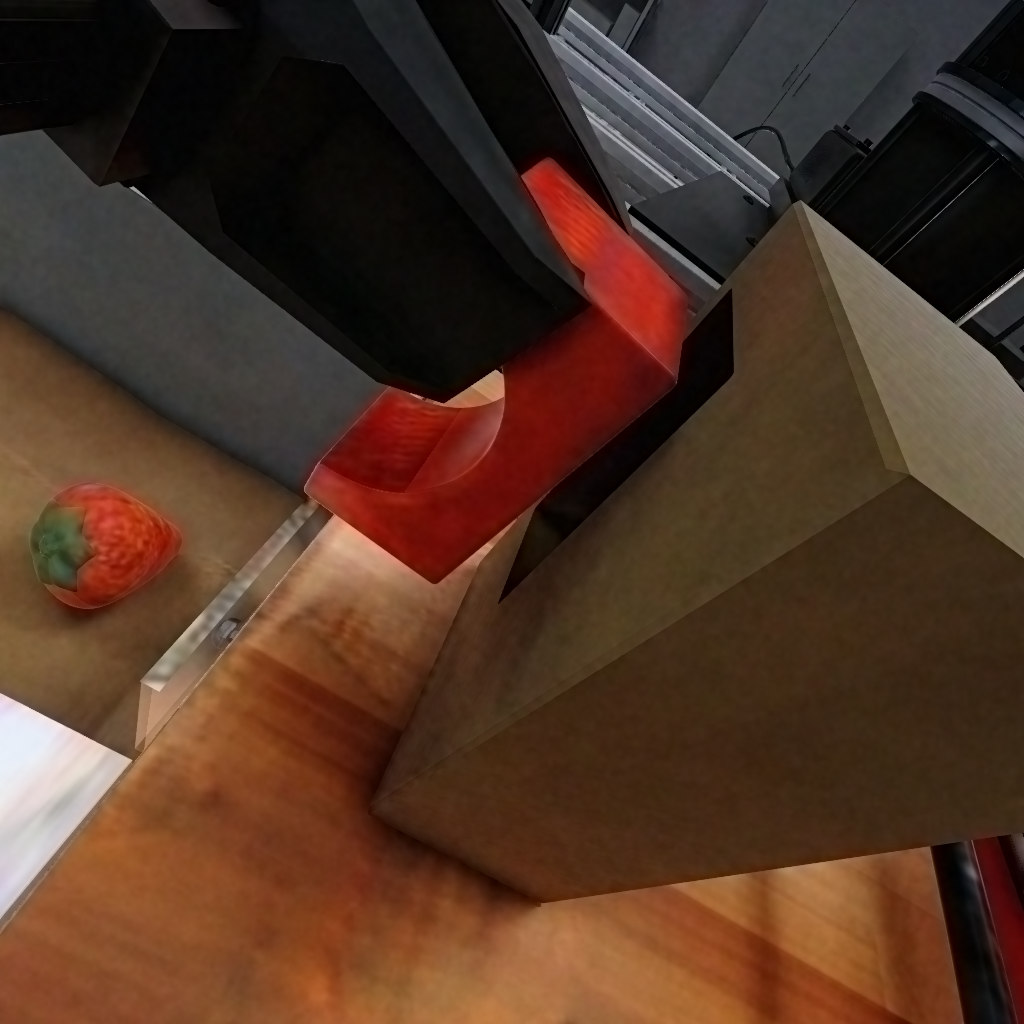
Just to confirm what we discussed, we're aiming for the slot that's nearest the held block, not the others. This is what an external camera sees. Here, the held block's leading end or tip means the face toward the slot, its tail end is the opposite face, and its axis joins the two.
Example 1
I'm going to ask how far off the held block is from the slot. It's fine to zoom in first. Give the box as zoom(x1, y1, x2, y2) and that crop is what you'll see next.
zoom(300, 160, 880, 740)
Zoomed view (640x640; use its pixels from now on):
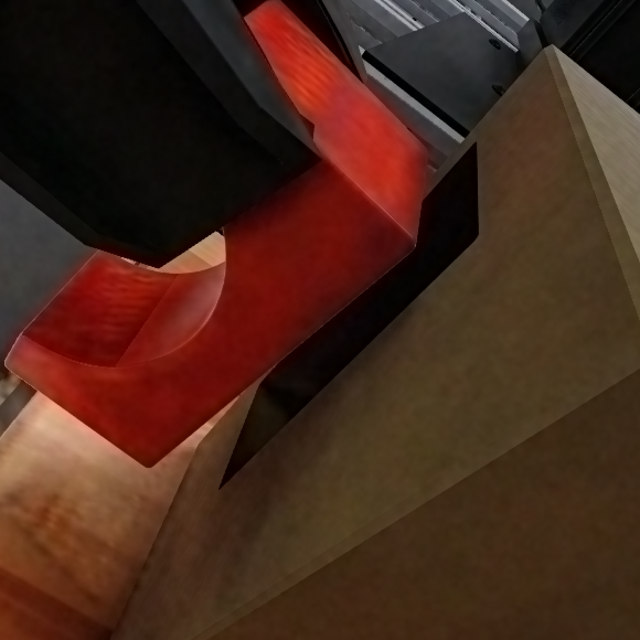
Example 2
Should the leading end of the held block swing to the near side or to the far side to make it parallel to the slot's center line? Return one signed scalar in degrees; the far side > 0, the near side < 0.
-4
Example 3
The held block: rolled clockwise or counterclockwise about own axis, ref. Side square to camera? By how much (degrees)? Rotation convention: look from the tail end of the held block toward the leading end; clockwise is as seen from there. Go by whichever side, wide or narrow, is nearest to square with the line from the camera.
35° clockwise
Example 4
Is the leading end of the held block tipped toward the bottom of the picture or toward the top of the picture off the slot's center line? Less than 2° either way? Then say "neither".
Down
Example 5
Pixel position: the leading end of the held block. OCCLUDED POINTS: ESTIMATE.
(276, 327)
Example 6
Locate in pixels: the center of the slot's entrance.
(333, 334)
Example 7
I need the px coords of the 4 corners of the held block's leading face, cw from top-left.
(201, 370), (432, 152), (421, 246), (148, 472)
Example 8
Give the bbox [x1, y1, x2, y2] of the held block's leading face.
[148, 152, 432, 472]
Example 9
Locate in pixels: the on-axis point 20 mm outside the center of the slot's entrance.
(227, 264)
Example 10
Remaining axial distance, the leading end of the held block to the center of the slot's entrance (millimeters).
8.2 mm
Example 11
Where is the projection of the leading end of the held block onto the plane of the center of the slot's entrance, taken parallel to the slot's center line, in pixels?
(319, 356)
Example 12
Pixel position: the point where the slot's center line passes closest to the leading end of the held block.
(290, 306)
